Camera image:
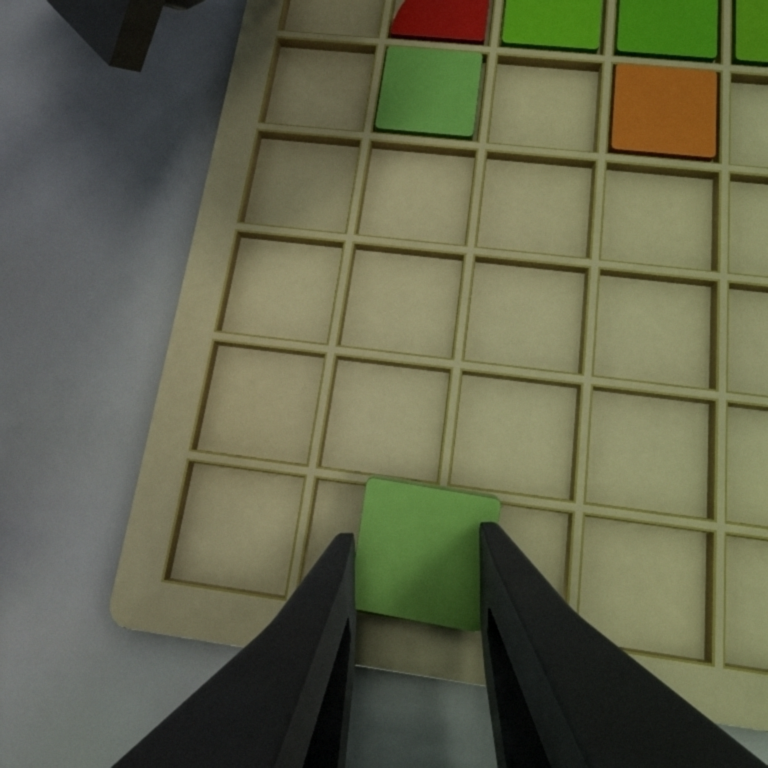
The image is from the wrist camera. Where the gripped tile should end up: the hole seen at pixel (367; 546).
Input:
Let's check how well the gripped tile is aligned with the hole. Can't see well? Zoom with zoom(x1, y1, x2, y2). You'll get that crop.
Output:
zoom(230, 368, 630, 768)
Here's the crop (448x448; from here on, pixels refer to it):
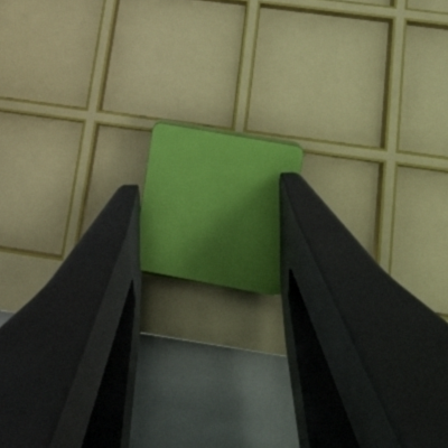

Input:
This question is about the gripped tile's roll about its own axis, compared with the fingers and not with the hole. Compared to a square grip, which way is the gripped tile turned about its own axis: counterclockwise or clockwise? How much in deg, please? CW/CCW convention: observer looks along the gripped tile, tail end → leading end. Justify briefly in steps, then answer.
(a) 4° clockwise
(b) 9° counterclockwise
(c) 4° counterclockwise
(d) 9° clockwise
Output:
Across its leading end, its midline runs from [145, 189] to [291, 215]
Square in the fingers, that would run from [144, 201] to [292, 203]
So it's rolled about 9° clockwise
Final answer: d

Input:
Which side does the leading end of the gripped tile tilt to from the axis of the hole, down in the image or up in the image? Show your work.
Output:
Leading end at [217, 202]
10 mm back along its center line: [215, 220]
If it were straight, that would be at [218, 204]
The difference has a component of 17.1 px down in the image
At about 6.69 px/mm, that's 17.1 / 6.69 = 2.6 mm
Its tail end leans asin(2.6 / 10) = 15° that way, so its leading end points up in the image
Final answer: up

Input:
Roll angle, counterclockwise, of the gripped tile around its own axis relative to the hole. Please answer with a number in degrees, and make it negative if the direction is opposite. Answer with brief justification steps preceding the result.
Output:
Across its leading end, its midline runs from [145, 189] to [291, 215]
Matched to the hole, that would run from [145, 191] to [291, 213]
So it's rolled about 2° clockwise
Final answer: -2

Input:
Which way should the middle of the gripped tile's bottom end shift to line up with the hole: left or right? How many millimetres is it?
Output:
left, 12.0 mm

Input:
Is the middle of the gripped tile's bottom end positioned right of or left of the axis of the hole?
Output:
right
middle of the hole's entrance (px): [153, 200]
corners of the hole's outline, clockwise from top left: [96, 123], [230, 141], [214, 281], [74, 259]
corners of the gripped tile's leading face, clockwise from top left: [156, 117], [303, 142], [280, 288], [134, 260]
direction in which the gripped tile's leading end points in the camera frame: [0.11, -0.02, 0.99]

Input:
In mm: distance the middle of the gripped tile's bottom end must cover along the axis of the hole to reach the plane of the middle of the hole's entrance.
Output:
Can't tell exactly from nearly end-on: about 12 to 26 mm. A look from the side would settle it.
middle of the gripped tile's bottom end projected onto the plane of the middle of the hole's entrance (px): [216, 200]
